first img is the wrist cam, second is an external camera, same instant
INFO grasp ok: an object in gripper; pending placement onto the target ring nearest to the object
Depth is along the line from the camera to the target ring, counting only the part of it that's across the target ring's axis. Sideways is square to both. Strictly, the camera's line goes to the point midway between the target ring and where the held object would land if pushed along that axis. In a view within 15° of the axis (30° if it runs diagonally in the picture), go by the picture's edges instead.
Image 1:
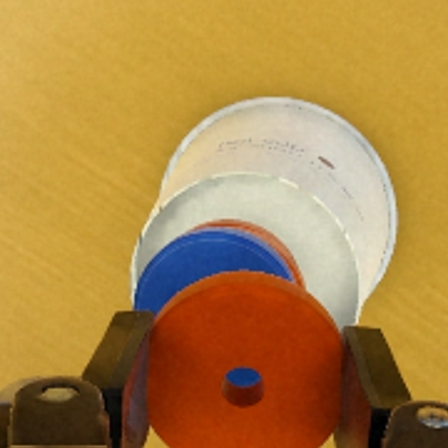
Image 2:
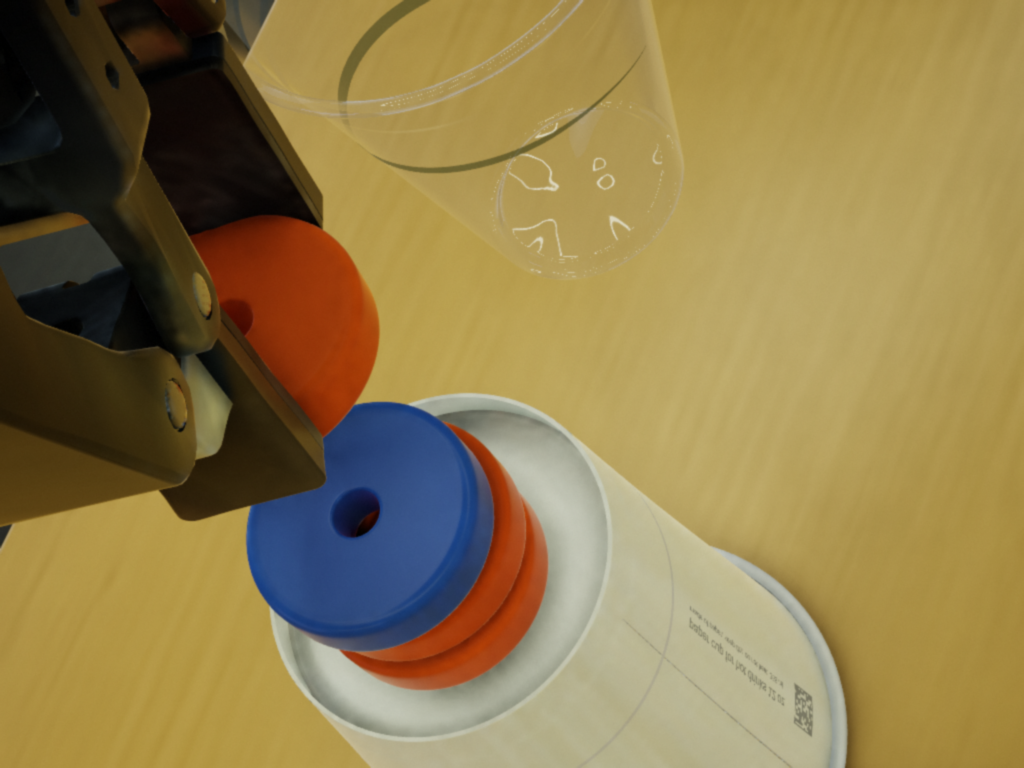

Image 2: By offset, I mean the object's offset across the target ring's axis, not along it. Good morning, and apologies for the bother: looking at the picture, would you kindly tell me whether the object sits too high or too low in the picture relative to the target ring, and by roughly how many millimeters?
Too high, by 5.9 mm

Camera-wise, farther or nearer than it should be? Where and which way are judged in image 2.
Farther

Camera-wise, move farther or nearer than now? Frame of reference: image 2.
Nearer

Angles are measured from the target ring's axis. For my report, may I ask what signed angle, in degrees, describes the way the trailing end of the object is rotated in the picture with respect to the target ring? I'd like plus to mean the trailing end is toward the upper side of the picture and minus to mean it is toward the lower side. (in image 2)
+7.0°
